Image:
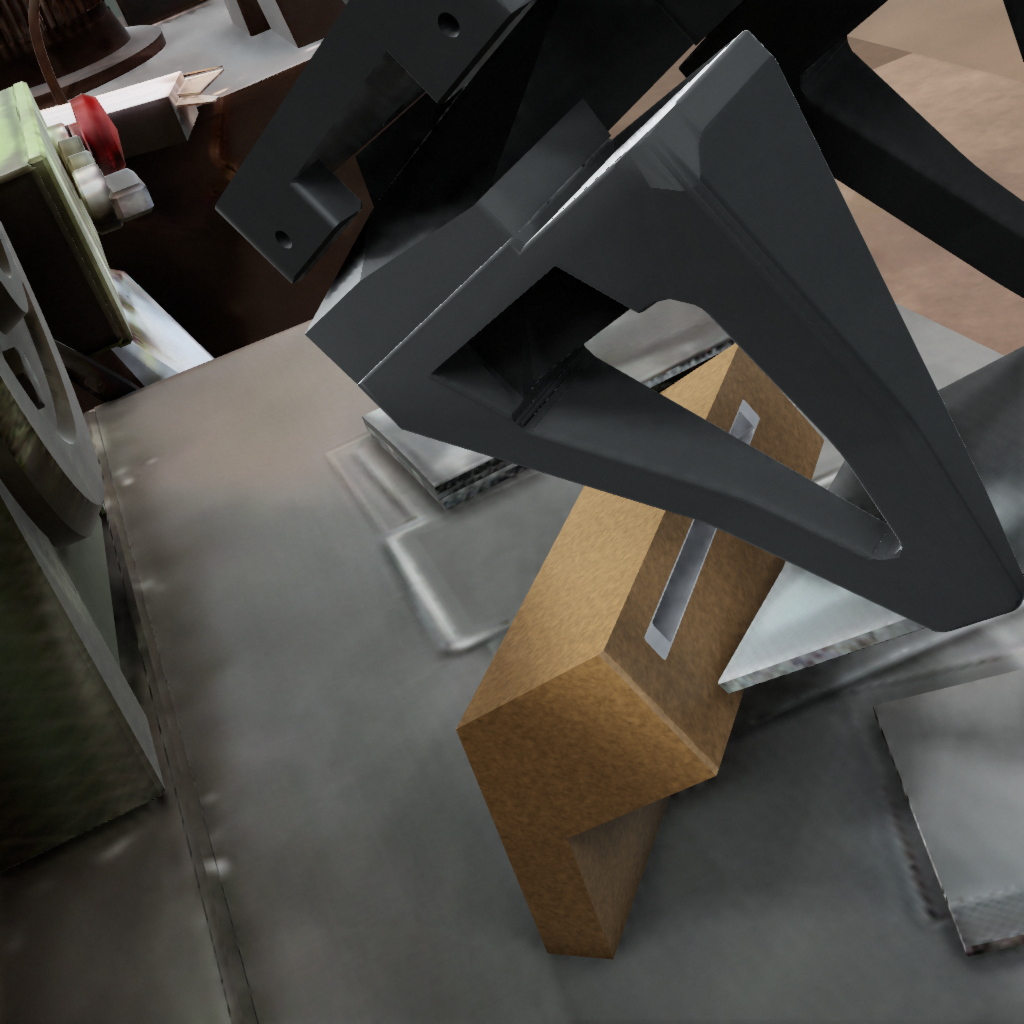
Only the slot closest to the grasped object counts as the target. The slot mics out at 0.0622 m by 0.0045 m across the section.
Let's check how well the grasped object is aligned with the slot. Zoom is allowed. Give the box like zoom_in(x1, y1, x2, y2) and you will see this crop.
zoom_in(414, 250, 1024, 860)
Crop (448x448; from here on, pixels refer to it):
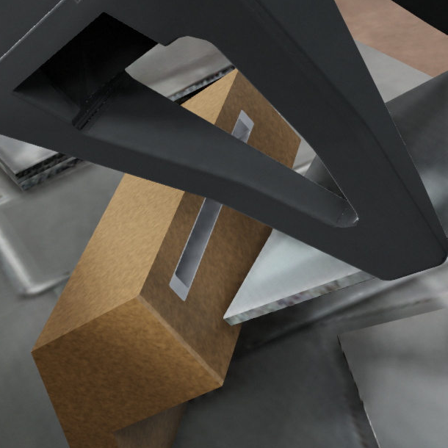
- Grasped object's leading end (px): (284,222)
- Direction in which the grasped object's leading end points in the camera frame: [-0.48, 0.30, 0.82]
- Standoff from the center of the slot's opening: 10 mm
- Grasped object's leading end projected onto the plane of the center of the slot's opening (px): (250,239)
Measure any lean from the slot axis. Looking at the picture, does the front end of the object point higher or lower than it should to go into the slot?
higher
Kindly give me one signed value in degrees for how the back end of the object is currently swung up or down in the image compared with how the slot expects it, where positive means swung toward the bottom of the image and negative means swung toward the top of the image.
+2.2°
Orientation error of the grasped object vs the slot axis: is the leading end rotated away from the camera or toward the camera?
Away
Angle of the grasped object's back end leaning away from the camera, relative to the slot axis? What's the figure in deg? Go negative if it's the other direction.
-17.3
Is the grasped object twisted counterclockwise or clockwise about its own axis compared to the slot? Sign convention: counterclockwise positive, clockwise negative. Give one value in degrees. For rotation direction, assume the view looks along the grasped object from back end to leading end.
-0.1
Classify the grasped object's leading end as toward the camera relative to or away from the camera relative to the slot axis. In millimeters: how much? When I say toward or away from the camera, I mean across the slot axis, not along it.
Away, 4 mm
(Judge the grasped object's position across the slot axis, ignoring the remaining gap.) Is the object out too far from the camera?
Yes
